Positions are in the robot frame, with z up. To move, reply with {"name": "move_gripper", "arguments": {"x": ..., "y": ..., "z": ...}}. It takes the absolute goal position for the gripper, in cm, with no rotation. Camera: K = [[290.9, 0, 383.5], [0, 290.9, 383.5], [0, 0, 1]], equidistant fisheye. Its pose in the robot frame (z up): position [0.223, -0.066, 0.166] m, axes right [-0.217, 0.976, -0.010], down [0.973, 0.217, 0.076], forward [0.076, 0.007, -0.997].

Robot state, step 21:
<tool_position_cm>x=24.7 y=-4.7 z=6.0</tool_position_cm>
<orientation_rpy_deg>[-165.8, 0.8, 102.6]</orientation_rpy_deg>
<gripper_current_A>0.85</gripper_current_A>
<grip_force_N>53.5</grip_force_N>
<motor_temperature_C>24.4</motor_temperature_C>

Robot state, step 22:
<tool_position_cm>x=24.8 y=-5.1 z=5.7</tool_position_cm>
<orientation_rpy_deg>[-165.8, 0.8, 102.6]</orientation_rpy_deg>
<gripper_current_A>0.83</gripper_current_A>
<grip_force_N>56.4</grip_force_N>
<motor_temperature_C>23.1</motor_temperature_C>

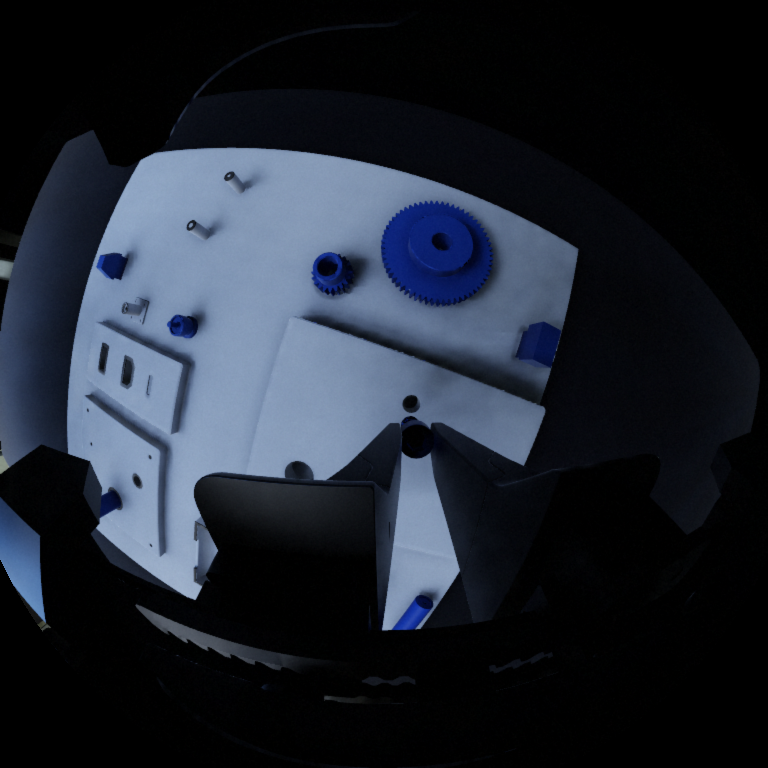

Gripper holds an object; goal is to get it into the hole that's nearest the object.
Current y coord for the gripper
-5.1

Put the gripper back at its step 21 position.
{"name": "move_gripper", "arguments": {"x": 24.7, "y": -4.7, "z": 6.0}}

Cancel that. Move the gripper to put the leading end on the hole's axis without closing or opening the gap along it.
{"name": "move_gripper", "arguments": {"x": 24.1, "y": -5.0, "z": 5.7}}

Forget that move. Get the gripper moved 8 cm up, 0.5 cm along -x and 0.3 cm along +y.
{"name": "move_gripper", "arguments": {"x": 24.3, "y": -4.8, "z": 13.7}}
